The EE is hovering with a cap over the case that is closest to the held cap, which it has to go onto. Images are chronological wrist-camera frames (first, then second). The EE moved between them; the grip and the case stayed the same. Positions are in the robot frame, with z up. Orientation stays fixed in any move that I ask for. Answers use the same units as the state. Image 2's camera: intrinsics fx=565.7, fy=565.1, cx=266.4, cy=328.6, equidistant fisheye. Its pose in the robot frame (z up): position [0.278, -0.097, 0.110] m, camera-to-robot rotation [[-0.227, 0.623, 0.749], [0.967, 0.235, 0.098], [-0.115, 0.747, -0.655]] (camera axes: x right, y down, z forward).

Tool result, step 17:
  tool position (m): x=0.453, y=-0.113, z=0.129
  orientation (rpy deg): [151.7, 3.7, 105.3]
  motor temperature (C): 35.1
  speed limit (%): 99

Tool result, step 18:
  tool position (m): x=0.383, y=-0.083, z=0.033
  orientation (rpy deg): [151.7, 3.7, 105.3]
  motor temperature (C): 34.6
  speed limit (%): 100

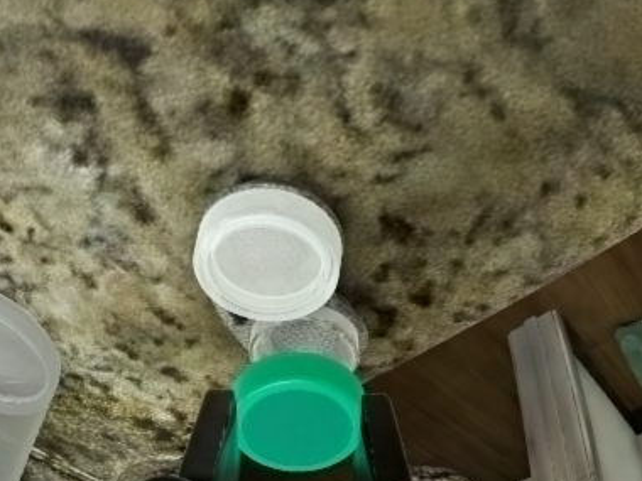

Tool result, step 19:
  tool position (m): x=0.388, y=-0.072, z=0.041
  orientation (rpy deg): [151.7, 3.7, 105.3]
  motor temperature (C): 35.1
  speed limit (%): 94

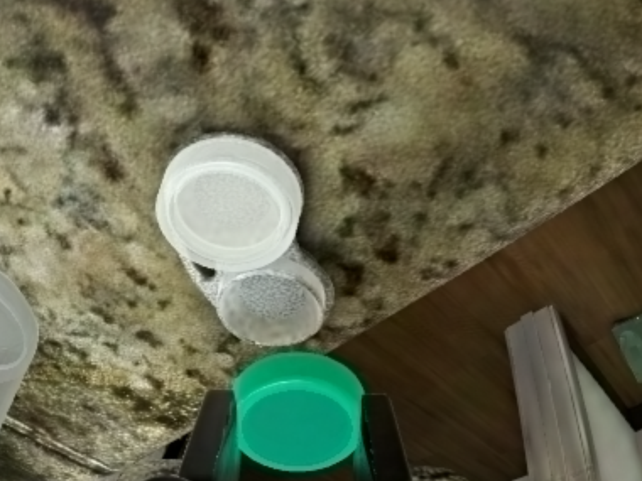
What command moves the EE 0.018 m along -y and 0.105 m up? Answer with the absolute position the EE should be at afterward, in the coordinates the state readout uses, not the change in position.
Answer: x=0.388, y=-0.090, z=0.146
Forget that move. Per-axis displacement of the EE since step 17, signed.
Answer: x=-0.065, y=0.041, z=-0.088
